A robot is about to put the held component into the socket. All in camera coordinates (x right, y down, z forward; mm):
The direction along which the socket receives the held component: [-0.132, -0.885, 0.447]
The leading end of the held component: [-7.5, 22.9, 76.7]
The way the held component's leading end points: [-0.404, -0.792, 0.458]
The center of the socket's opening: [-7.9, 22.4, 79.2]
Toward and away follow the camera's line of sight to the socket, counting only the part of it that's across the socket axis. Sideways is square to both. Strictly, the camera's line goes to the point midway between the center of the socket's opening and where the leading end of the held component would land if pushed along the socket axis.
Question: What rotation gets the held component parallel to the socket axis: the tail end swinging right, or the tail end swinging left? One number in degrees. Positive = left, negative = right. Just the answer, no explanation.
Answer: 16
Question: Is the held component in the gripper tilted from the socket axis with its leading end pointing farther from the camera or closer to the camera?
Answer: farther
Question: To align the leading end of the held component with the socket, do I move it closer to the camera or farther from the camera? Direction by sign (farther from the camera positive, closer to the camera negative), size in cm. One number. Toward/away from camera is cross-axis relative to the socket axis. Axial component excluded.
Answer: 0.20
